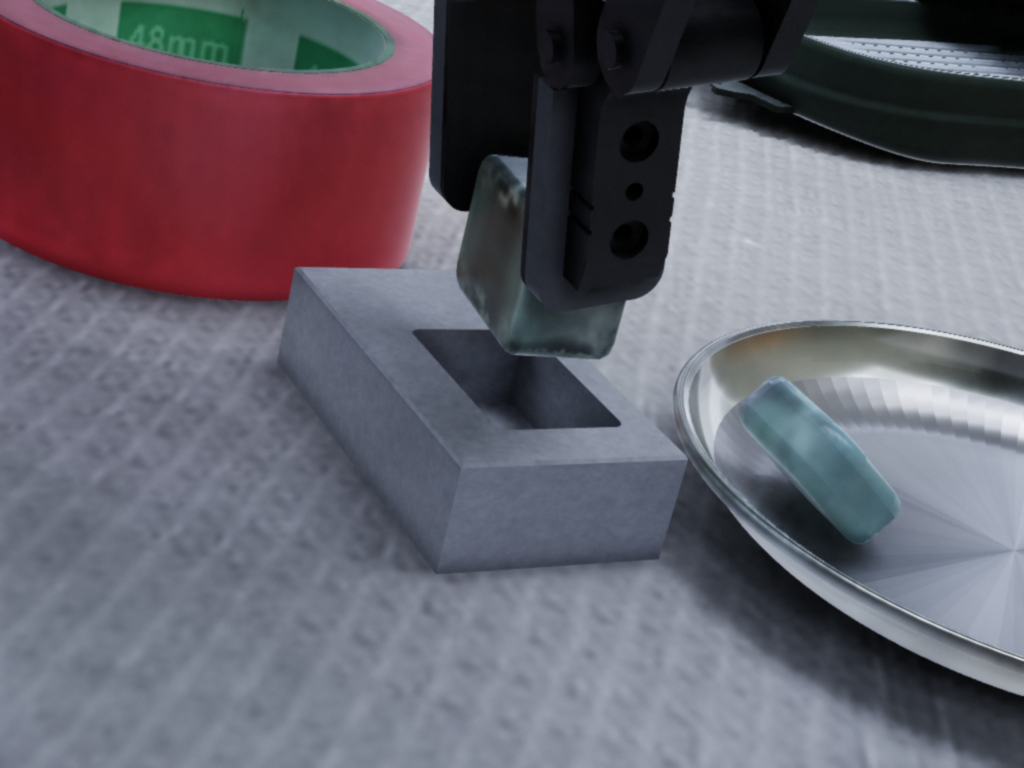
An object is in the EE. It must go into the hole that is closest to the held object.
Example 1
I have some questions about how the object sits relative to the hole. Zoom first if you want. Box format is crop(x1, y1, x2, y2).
crop(350, 240, 770, 660)
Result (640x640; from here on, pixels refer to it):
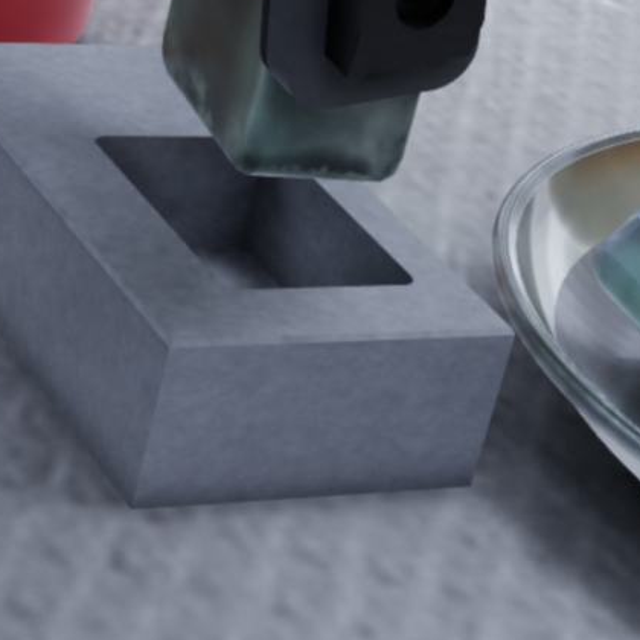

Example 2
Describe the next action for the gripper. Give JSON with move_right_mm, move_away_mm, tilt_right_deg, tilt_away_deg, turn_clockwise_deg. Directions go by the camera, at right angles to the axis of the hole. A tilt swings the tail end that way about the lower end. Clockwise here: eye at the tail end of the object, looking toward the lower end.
{"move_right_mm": -0.1, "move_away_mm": 0.4, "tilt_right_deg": 0, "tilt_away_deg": 0, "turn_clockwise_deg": -7}

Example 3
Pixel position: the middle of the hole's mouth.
(250, 208)

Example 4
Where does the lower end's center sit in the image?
(271, 127)

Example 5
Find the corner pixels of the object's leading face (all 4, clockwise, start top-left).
(155, 66), (301, 76), (394, 191), (238, 183)

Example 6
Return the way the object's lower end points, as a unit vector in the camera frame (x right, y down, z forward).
[-0.22, 0.88, 0.42]

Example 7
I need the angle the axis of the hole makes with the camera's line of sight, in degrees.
66°

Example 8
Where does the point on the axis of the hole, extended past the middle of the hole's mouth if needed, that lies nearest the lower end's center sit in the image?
(270, 125)

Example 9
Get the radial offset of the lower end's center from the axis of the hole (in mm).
0.4 mm
